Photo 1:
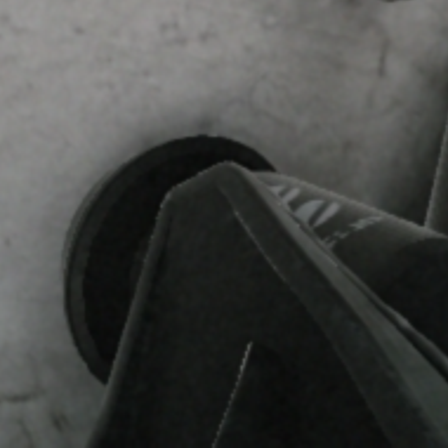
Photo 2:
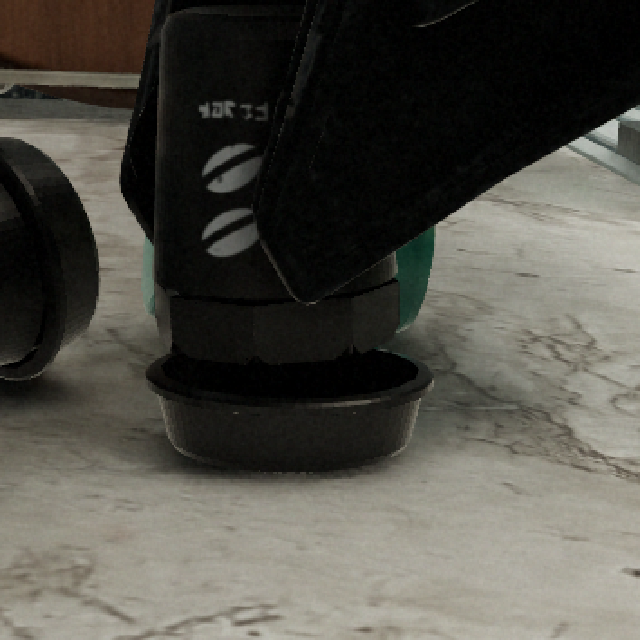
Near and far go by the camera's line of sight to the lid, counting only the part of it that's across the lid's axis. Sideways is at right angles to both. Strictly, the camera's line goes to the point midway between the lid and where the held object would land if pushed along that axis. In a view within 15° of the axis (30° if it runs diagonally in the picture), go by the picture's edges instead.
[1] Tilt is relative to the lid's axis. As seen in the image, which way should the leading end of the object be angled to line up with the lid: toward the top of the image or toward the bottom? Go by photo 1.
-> top
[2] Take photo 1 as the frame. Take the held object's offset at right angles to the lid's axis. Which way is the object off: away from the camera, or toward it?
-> away
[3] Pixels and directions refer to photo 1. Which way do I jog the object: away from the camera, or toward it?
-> toward
